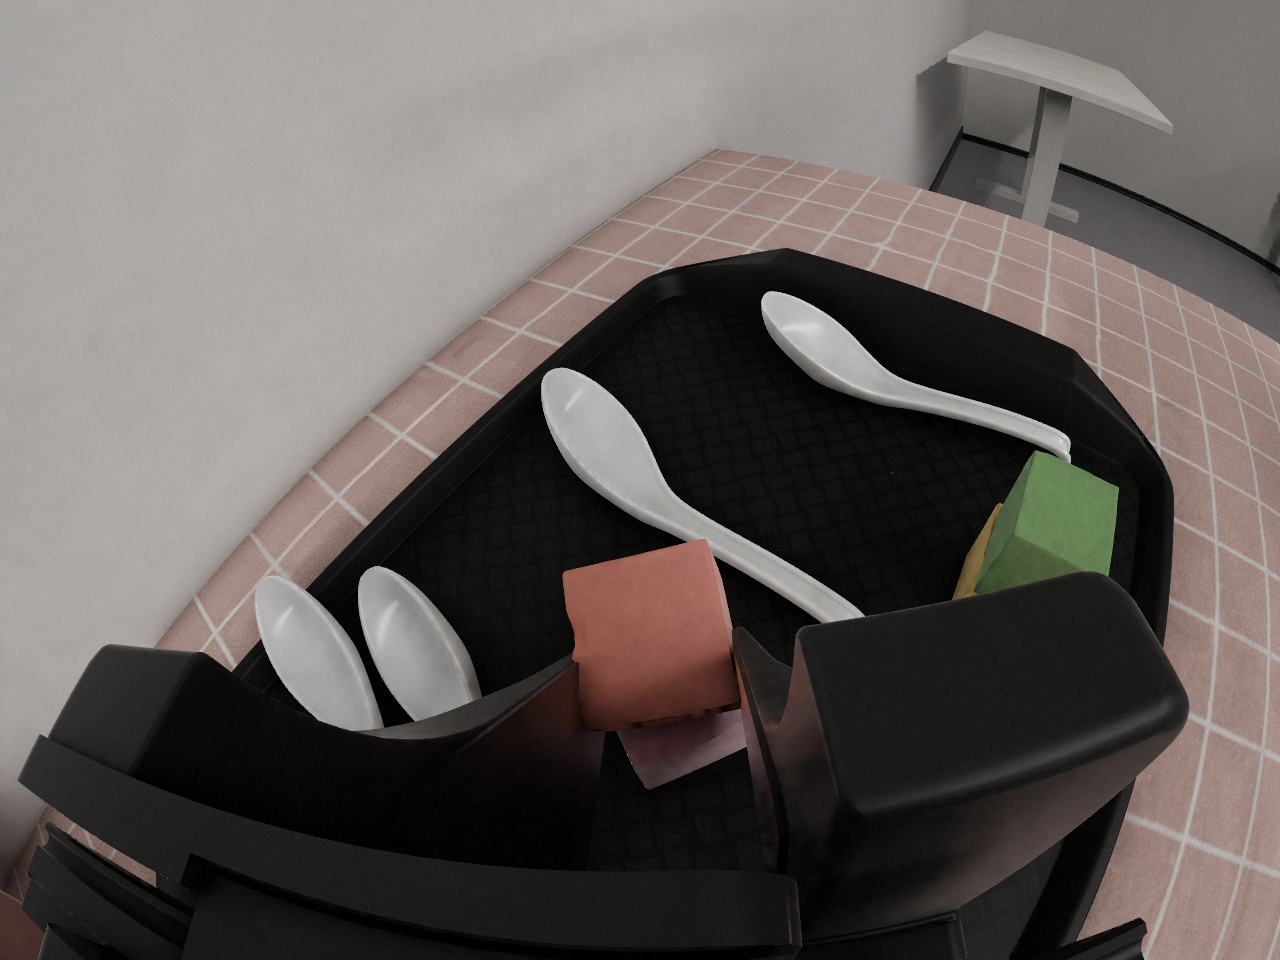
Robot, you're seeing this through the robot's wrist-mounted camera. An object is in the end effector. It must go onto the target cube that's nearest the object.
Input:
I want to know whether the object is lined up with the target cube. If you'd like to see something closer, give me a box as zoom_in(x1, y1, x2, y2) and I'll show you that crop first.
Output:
zoom_in(540, 510, 900, 870)
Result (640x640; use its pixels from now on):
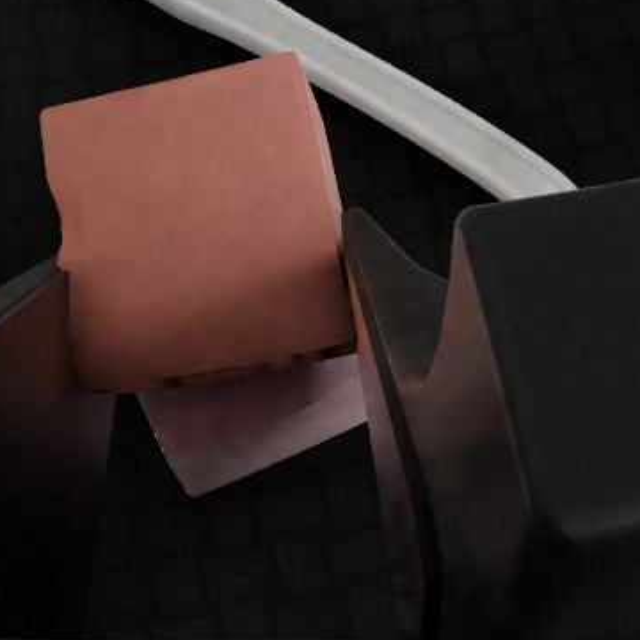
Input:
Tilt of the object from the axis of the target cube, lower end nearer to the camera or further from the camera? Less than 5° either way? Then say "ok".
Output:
further
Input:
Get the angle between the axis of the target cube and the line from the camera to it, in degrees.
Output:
18°
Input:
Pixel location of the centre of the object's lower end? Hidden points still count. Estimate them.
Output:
(234, 253)
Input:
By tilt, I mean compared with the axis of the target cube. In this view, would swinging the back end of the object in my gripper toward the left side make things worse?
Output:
Yes
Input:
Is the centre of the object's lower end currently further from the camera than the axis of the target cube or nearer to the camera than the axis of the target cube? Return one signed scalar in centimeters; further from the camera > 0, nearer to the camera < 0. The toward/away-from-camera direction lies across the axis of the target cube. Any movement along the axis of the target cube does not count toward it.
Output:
0.83
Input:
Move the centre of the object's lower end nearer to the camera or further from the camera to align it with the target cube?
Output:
nearer
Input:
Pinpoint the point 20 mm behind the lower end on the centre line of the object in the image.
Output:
(206, 235)
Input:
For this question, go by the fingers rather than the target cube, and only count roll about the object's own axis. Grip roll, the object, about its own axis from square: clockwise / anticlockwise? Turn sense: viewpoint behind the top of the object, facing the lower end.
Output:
anticlockwise
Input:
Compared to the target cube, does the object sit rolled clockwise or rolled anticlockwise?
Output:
clockwise
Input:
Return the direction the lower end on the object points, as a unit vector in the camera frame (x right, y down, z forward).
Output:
[0.24, 0.41, 0.88]
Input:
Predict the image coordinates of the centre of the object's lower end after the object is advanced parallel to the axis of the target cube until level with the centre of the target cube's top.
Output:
(238, 269)
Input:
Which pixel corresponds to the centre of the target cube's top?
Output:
(228, 324)
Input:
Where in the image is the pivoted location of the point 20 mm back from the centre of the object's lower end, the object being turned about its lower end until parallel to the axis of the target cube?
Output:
(222, 198)
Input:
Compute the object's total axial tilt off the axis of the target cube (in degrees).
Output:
15°
